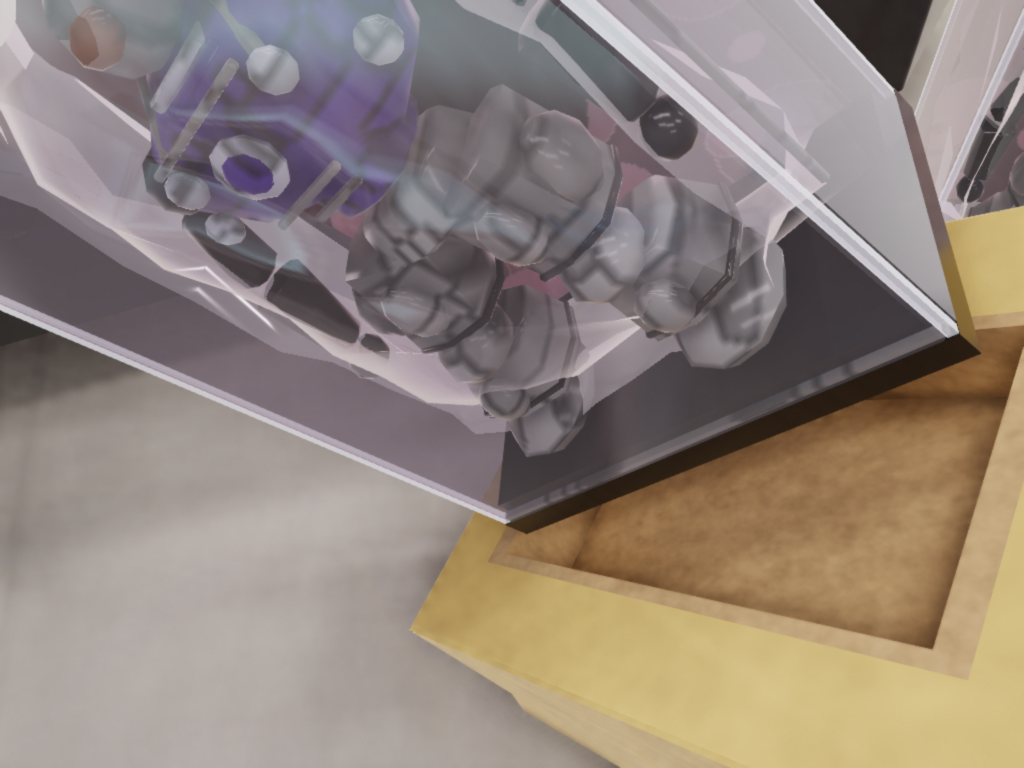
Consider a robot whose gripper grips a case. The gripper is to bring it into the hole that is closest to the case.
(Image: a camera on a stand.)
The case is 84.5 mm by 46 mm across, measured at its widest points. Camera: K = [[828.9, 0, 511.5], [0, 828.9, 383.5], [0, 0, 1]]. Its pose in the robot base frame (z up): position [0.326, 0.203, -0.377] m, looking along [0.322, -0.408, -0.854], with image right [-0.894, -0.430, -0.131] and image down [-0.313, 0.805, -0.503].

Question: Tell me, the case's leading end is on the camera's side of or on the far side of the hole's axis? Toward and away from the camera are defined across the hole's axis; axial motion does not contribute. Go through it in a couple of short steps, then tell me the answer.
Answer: Leading end at [698, 344], hole at [717, 461]
Gap along the axis ≈ 11.6 mm
Pushed straight in, it lands at [736, 384]
Its miss has a component of 43.7 px away from the camera
Scale that way ≈ 3.73 px/mm
Offset = 43.7 / 3.73 = 11.7 mm
So: far side
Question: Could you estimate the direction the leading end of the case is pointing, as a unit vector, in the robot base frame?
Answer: [-0.65, -0.20, -0.73]
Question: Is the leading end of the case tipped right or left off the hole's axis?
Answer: right
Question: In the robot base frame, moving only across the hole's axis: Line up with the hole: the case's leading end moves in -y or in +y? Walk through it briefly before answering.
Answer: Move right ≈ -11.4 mm, along [-0.46, -0.80, 0.39]
Move away from the camera ≈ -11.7 mm, along [0.61, -0.60, -0.52]
y: -11.4 × -0.8 + -11.7 × -0.6 = 16.1 mm
So: +y
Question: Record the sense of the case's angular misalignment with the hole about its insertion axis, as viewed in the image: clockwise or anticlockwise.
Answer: anticlockwise
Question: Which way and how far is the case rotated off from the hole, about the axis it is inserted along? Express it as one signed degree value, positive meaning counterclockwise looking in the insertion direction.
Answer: +22°
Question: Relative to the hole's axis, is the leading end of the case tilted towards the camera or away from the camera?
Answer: away
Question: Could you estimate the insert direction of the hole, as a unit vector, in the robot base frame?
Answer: [-0.65, 0.00, -0.76]
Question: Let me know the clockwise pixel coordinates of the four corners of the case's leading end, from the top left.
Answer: [542, 339], [912, 107], [981, 353], [526, 534]
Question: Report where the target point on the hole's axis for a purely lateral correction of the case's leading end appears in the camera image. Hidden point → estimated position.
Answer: [676, 421]
